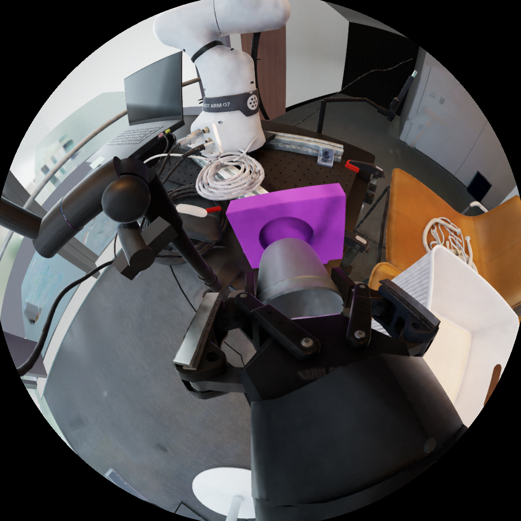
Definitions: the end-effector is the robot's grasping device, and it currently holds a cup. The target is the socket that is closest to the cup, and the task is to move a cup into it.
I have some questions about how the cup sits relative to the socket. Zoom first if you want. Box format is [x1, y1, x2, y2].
[190, 210, 360, 380]
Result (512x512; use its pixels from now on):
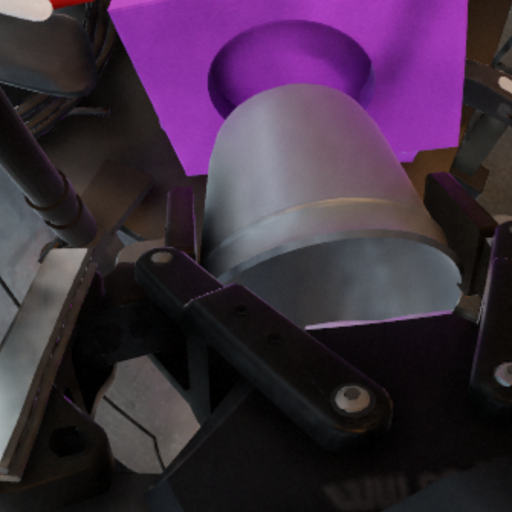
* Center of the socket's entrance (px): (291, 87)
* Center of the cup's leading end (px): (293, 144)
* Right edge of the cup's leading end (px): (369, 136)
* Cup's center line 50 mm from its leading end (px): (318, 257)
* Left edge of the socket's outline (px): (208, 90)
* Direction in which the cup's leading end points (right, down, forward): [-0.05, -0.68, 0.74]
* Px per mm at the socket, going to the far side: 1.9
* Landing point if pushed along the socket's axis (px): (292, 93)
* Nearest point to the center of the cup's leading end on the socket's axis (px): (292, 139)

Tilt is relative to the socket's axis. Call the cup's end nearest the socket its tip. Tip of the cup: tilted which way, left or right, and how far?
8° to the left

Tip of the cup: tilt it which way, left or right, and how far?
8° to the right

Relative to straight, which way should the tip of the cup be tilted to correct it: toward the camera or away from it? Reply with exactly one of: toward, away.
toward

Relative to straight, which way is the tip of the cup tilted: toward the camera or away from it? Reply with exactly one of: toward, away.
away

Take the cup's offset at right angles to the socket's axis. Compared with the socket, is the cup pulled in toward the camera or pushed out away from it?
Pushed out
